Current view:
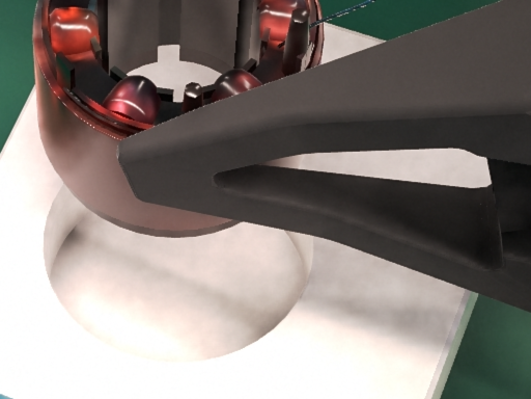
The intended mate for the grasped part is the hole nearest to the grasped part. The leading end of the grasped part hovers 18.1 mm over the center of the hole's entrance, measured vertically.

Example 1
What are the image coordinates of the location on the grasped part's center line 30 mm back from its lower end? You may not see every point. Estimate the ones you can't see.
[178, 27]
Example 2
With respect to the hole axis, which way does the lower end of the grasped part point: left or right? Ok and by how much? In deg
Left, 1.1°
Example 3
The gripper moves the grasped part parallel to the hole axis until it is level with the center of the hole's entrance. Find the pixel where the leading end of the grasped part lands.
[174, 182]
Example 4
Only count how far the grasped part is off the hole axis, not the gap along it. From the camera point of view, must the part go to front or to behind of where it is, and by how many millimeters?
To front, 13.2 mm
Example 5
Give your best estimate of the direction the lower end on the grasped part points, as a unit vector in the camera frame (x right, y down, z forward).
[0.00, 0.45, 0.89]
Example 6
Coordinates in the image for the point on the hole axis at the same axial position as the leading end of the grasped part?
[178, 190]
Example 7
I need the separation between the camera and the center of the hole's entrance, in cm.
40.3 cm
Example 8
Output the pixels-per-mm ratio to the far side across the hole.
4.6
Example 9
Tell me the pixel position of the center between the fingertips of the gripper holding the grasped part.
[121, 46]
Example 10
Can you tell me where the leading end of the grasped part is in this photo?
[174, 128]
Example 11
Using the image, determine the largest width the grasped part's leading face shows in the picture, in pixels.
255 px
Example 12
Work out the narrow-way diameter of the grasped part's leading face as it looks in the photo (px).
212 px
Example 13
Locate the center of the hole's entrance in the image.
[177, 242]
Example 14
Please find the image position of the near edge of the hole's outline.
[177, 363]
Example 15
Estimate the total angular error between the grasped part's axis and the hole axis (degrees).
1.1°
